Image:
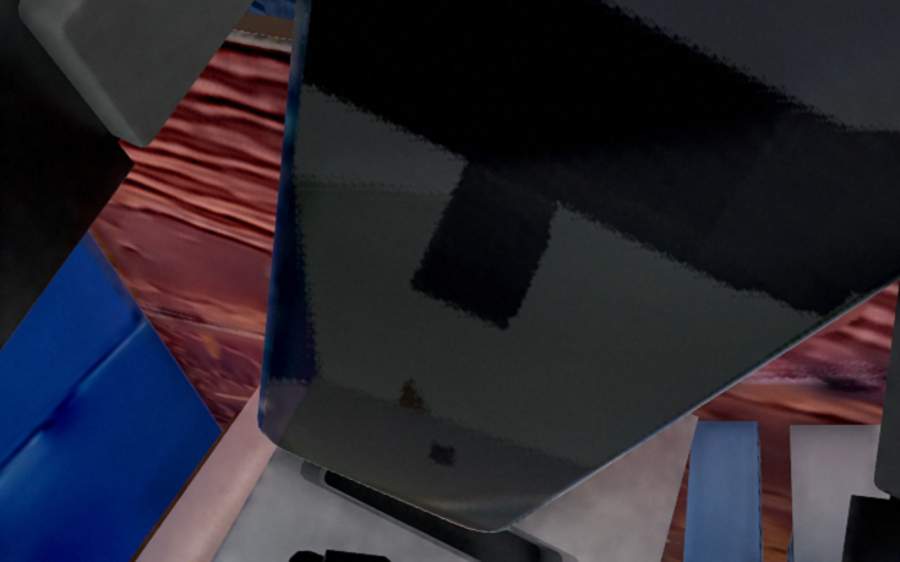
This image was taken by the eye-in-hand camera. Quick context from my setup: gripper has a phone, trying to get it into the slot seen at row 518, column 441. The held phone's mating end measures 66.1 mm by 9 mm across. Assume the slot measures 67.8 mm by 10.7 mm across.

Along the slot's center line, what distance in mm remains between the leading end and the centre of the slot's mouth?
Unclear from nearly end-on: about 0 to 14 mm. A side view would settle it.
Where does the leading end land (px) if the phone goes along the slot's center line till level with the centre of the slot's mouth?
(380, 477)
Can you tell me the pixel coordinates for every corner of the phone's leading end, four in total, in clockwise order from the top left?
(287, 417), (484, 502), (476, 535), (270, 448)
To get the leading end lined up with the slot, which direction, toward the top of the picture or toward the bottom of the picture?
Down
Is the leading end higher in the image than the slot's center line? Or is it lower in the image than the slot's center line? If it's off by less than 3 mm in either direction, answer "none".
Higher
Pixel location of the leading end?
(381, 476)
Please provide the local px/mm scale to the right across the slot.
3.8
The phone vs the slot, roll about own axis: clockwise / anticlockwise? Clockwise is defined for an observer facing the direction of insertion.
Anticlockwise
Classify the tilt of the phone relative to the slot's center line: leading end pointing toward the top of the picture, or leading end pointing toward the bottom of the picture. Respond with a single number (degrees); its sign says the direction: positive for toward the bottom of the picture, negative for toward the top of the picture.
20
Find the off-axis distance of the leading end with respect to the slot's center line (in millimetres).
19
